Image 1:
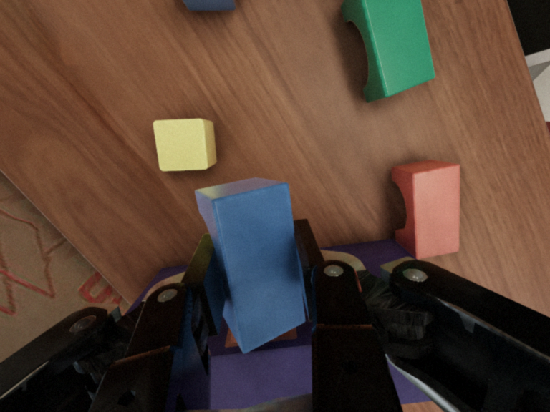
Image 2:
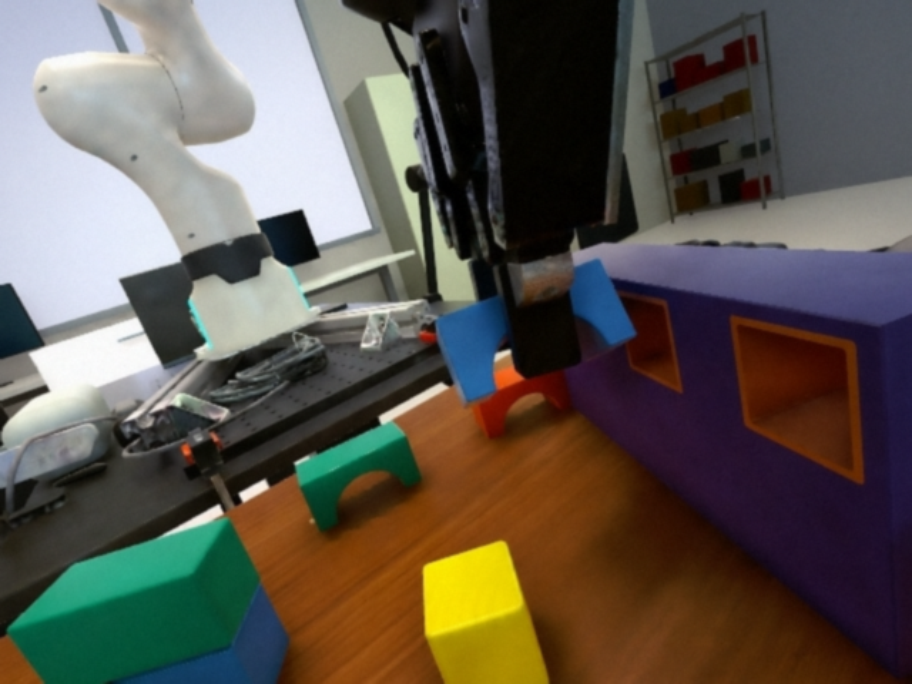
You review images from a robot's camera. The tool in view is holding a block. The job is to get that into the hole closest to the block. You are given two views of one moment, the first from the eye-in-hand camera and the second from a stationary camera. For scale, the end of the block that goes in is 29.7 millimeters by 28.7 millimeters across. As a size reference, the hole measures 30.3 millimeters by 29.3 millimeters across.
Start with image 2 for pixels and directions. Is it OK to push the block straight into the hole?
No. Roll the block 27° clockwise, as seen from its rear end. Shift the block 16 mm down in the image and 4 mm away from the camera. Then push it straight in.

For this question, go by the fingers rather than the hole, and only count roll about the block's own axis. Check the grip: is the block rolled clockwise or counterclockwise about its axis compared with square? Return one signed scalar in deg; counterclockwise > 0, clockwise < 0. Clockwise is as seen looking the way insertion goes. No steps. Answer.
26

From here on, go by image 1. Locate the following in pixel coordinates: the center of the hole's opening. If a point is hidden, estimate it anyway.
(262, 316)

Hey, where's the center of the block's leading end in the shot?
(261, 317)

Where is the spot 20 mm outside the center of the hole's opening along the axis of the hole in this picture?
(256, 283)

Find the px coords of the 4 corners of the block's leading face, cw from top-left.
(221, 313), (274, 290), (306, 322), (243, 355)

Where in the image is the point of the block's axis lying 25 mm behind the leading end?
(252, 267)

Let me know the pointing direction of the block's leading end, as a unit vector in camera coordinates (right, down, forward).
[0.13, 0.96, 0.25]

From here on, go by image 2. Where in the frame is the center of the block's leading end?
(604, 307)

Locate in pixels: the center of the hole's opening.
(646, 338)

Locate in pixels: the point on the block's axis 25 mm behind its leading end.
(541, 331)

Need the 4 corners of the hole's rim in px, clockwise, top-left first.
(617, 294), (663, 305), (678, 387), (632, 364)

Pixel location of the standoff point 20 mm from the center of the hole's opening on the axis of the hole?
(597, 356)

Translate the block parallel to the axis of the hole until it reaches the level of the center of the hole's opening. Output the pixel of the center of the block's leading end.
(635, 297)

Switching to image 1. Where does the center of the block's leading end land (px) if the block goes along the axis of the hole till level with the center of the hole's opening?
(265, 340)

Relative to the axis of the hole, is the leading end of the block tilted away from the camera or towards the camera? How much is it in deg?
2° towards

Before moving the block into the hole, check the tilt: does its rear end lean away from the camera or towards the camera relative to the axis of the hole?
away
